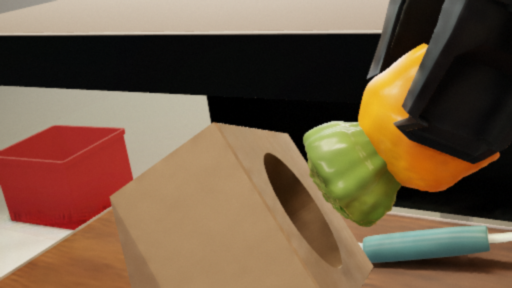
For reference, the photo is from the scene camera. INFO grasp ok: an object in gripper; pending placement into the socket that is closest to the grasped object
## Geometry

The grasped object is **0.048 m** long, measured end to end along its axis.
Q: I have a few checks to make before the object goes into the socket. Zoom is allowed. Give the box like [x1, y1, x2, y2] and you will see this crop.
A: [170, 28, 430, 288]
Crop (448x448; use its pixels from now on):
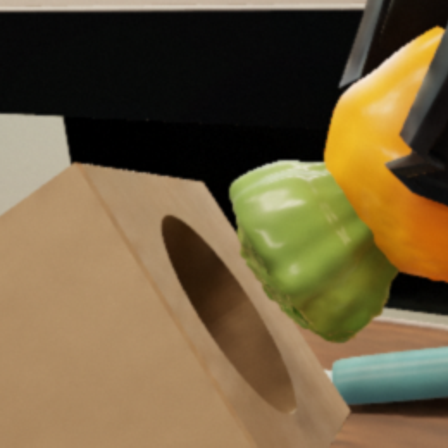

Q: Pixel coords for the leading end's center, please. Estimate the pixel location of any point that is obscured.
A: [258, 277]

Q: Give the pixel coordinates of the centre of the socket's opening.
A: [230, 312]

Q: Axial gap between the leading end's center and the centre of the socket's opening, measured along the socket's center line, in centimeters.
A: 0.62 cm

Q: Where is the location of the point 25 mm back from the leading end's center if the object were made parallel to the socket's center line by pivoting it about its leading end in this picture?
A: [385, 194]

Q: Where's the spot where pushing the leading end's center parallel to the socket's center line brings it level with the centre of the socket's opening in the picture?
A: [227, 297]

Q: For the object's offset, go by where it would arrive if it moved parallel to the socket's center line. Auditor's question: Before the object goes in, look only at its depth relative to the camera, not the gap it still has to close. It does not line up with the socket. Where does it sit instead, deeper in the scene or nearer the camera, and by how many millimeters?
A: Deeper in the scene, 4.1 mm

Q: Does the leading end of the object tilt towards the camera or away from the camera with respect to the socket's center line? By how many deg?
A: towards, 1.5°

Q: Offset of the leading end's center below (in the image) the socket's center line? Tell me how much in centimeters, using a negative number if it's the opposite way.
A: -0.23

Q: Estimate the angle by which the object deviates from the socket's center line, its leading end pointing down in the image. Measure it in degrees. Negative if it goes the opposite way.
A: -1.7
